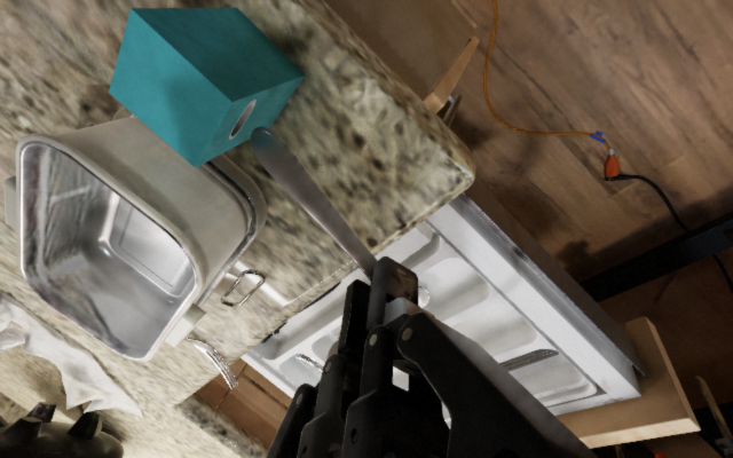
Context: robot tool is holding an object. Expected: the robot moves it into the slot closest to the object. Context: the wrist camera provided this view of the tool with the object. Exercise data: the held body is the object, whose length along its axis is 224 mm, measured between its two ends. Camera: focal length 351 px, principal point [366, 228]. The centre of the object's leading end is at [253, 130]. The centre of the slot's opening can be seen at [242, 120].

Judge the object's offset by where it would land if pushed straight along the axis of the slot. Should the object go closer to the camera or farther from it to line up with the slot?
Closer
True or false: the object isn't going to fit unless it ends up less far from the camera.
True
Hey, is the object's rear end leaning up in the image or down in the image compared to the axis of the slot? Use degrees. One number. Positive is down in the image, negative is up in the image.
7
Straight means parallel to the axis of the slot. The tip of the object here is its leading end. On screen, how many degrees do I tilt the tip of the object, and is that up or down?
7°, down
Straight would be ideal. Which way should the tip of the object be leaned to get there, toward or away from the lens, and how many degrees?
Toward the lens, 9°
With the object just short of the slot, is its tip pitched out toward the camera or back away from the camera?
Back away from the camera
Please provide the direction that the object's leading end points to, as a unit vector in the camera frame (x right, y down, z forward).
[-0.65, -0.76, 0.01]
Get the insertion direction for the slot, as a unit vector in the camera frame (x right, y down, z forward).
[-0.73, -0.67, -0.16]
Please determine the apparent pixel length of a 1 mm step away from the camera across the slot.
0.7
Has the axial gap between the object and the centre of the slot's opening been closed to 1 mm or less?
no
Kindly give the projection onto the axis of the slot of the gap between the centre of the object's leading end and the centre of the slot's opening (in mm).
4.8
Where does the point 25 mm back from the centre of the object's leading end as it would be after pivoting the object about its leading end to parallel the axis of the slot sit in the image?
[292, 166]
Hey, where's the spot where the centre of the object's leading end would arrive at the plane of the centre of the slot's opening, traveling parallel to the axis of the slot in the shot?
[245, 123]
